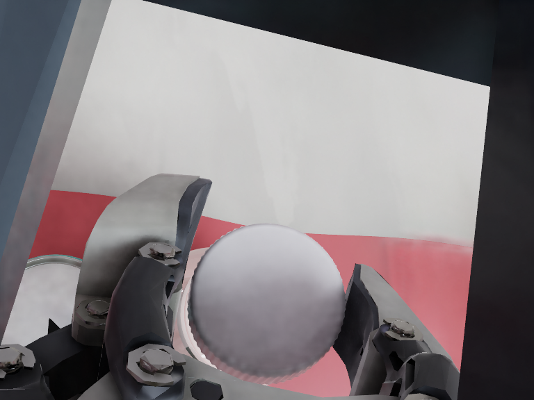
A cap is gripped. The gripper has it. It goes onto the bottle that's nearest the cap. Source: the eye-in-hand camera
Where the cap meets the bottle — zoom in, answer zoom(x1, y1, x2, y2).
zoom(140, 130, 410, 400)
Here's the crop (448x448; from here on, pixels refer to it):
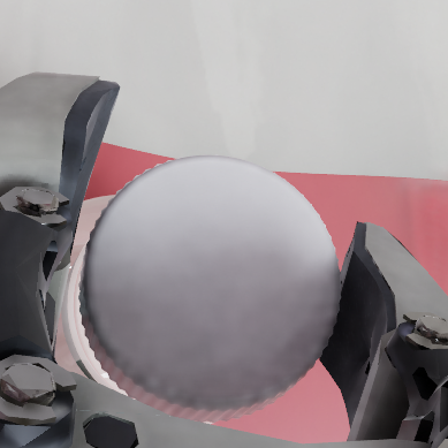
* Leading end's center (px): (204, 293)
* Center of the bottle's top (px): (182, 301)
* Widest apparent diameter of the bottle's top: 218 px
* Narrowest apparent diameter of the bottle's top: 209 px
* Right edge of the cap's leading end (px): (326, 293)
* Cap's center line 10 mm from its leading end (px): (212, 279)
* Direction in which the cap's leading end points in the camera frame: [-0.13, 0.39, 0.91]
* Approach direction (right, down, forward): [-0.20, 0.22, 0.96]
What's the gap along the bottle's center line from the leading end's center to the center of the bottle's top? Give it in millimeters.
Unclear when looking along the axis: about 18 to 39 mm. A look from the side would settle it.
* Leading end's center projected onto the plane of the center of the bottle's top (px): (178, 301)
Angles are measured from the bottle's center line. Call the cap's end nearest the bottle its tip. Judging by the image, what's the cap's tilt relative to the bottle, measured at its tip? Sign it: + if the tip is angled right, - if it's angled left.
3°
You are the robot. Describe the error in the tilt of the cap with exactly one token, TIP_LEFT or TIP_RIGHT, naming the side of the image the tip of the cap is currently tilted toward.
TIP_RIGHT
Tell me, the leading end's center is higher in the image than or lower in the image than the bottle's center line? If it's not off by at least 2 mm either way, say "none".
none
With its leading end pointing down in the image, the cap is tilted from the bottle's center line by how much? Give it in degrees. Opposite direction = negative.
+10
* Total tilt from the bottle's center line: 11 degrees
